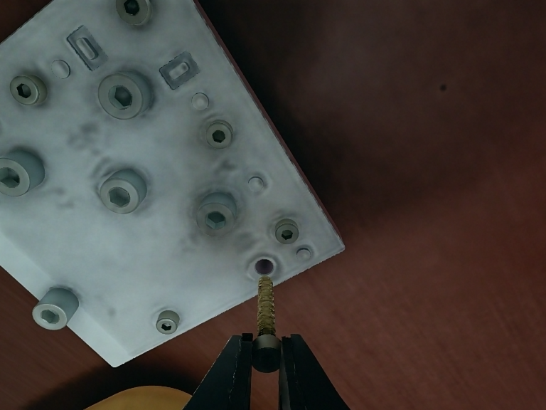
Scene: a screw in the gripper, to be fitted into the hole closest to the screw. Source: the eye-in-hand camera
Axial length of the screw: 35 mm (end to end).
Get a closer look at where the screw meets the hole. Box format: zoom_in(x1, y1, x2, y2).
zoom_in(200, 230, 360, 390)
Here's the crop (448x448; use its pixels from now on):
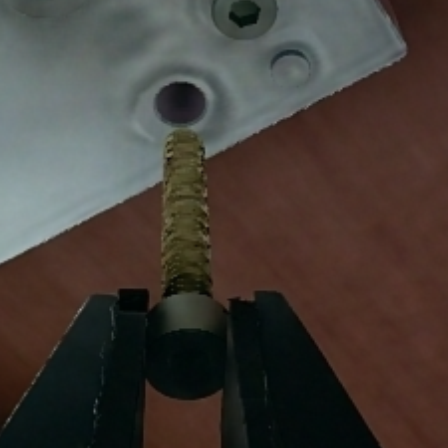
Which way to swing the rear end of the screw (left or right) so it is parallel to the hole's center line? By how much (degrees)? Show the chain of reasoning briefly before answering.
Leading end at [183, 141]
30 mm back along its center line: [188, 326]
If it were straight, that would be at [181, 337]
The difference has a component of 6.2 px right
At about 10.9 px/mm, that's 6.2 / 10.9 = 0.6 mm
Its rear end leans asin(0.6 / 30) = 1° that way, so its leading end points left
Answer: Left, 1 deg
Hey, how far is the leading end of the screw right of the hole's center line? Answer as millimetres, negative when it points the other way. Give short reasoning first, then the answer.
Leading end at [183, 141], hole at [180, 104]
Gap along the axis ≈ 12.3 mm
Pushed straight in, it lands at [184, 83]
Its miss has a component of 3.7 px right
Scale that way ≈ 7.69 px/mm
Offset = 3.7 / 7.69 = 0.5 mm
Answer: 0.5
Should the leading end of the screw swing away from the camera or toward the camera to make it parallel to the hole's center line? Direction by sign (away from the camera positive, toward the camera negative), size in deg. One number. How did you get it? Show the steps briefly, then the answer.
If it were straight, the screw would be seen about 36° from end-on
It's seen about 34° from end-on
Its rear end leans 36 - 34 = 2° toward the camera, so its leading end points away from the camera
Answer: -2
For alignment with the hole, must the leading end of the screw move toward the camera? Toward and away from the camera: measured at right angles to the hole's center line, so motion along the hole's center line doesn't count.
No
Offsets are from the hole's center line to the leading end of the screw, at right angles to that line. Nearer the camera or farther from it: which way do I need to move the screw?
Farther from it.
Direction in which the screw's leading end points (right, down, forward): [-0.03, -0.38, 0.93]
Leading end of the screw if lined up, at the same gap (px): [179, 163]
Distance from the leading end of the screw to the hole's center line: 3.3 mm
